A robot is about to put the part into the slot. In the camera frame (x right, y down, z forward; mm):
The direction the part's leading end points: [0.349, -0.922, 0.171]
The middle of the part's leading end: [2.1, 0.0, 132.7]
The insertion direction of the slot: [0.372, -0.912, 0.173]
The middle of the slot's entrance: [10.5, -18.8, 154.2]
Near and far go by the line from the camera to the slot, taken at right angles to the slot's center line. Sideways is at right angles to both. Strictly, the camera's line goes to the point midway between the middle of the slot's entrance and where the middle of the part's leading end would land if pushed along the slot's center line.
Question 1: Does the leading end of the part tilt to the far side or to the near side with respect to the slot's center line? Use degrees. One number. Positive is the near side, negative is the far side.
0
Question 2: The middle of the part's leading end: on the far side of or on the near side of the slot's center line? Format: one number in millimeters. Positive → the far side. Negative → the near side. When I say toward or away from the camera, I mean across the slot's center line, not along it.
-18
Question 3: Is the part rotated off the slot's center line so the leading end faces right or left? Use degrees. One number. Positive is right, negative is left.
-1
